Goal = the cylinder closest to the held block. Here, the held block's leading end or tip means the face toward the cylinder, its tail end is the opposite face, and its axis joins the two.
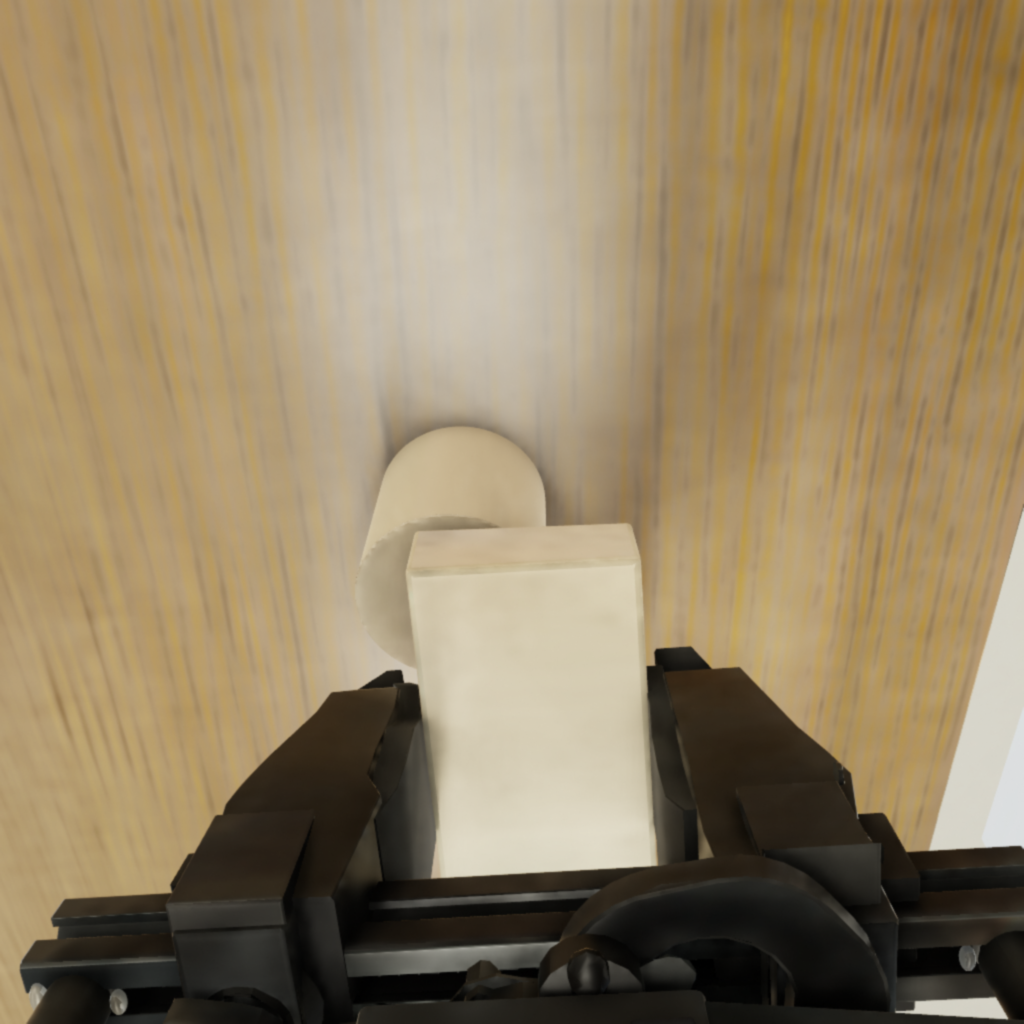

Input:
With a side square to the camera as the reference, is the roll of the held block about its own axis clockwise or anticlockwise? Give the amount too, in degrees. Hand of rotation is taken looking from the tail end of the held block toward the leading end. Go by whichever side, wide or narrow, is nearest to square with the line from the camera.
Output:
4° anticlockwise
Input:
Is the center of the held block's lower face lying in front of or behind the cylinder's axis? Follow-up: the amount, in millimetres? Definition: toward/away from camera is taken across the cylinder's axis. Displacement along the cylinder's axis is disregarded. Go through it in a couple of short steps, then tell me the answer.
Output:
Leading end at [539, 717], cylinder at [450, 600]
Gap along the axis ≈ 10.9 mm
Pushed straight on, it lands at [538, 670]
Its miss has a component of 66.4 px away from the viewer
Scale that way ≈ 5.16 px/mm
Offset = 66.4 / 5.16 = 12.9 mm
So: 12.9 mm behind
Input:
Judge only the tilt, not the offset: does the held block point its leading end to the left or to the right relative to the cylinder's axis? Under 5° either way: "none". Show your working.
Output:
Leading end at [539, 717]
10 mm back along its center line: [539, 755]
If it were straight, that would be at [540, 767]
The difference has a component of 1.8 px to the left
At about 7.19 px/mm, that's 1.8 / 7.19 = 0.3 mm
Its tail end leans asin(0.3 / 10) = 2° that way, so its leading end points to the right
So: none
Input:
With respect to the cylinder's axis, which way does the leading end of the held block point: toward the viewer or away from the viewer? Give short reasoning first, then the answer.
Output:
If it were straight, the held block would be seen about 42° from end-on
It's seen about 30° from end-on
Its tail end leans 42 - 30 = 12° toward the viewer, so its leading end points away from the viewer
So: Away
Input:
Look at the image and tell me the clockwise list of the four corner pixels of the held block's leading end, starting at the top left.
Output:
[414, 532], [632, 516], [650, 883], [458, 893]
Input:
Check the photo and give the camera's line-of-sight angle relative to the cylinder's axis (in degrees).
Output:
36
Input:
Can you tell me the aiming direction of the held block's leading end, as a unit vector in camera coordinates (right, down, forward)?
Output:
[0.03, -0.32, 0.95]
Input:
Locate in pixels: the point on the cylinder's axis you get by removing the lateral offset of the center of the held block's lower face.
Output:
[445, 645]
